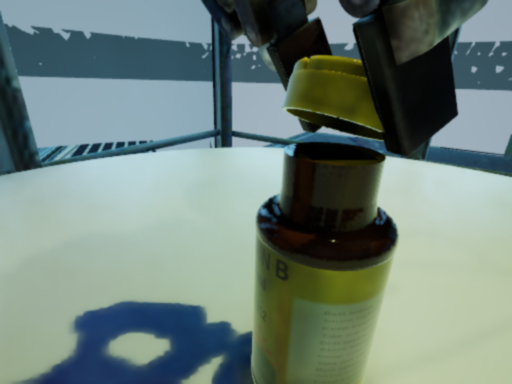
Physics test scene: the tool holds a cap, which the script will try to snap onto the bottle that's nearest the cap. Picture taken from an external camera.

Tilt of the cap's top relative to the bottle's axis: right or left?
Right

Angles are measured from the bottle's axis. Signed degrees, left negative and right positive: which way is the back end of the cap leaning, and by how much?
+12°

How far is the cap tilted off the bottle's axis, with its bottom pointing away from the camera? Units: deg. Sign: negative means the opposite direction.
-14

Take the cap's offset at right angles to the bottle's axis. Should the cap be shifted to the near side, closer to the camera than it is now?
Yes
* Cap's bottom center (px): (336, 125)
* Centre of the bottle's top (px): (332, 151)
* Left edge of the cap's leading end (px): (282, 109)
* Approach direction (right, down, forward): [-0.03, 0.93, 0.37]
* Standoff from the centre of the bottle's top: 7.7 mm
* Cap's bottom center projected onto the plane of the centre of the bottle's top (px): (334, 147)
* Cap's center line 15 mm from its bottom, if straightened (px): (343, 77)
